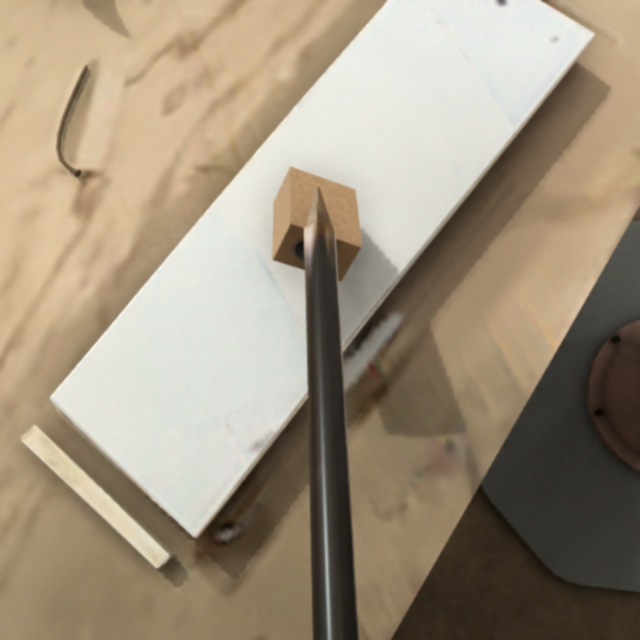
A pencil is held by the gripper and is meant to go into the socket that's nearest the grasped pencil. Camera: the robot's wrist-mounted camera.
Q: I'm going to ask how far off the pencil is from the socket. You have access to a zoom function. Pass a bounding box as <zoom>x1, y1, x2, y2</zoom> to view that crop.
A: <zoom>160, 50, 400, 290</zoom>
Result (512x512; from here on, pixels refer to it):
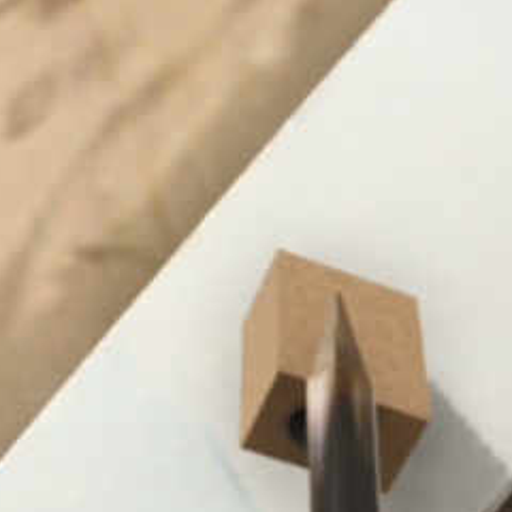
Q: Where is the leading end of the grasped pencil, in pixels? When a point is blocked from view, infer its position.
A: [337, 293]
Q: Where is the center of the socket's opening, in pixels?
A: [316, 427]
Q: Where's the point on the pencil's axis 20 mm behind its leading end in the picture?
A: [342, 422]
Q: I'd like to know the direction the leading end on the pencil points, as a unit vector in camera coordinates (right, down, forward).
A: [-0.03, -0.81, 0.59]
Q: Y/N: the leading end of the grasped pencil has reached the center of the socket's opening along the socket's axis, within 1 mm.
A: Yes
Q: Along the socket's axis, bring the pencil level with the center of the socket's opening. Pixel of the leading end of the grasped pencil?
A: [337, 292]
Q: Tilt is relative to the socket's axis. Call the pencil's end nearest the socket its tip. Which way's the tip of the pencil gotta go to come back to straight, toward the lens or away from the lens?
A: Away
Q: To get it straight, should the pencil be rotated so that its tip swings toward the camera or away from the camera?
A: Away from the camera
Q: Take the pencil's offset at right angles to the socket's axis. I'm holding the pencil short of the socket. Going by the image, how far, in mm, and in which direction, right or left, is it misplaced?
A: 3 mm, right
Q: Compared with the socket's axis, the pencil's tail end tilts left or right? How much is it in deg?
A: 1 degree left
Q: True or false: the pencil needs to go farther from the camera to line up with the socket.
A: True
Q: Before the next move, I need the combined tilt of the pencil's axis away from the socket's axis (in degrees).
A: 11
